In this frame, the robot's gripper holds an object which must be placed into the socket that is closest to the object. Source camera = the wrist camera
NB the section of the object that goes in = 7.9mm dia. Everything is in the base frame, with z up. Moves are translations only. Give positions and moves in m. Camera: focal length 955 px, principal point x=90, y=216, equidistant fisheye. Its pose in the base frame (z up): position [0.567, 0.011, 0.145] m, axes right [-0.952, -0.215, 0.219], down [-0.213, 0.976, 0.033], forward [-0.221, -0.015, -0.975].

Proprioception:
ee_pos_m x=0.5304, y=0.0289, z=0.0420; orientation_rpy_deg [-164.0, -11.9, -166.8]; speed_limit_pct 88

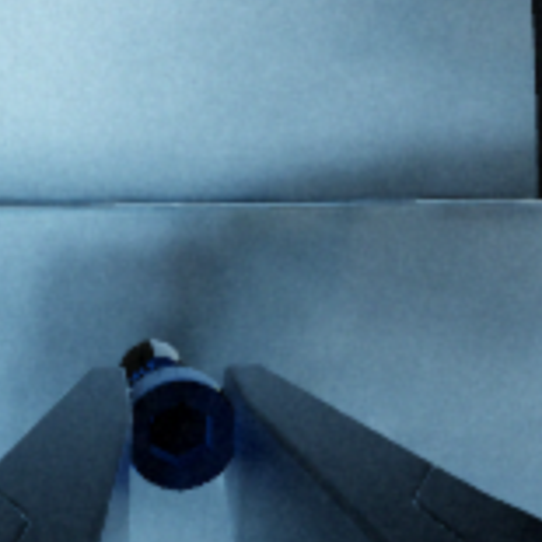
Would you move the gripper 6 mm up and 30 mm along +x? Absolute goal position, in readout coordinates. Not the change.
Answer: x=0.5604, y=0.0289, z=0.0480

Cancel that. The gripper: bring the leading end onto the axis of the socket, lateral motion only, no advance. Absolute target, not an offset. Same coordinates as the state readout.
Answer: x=0.5307, y=0.0281, z=0.0420
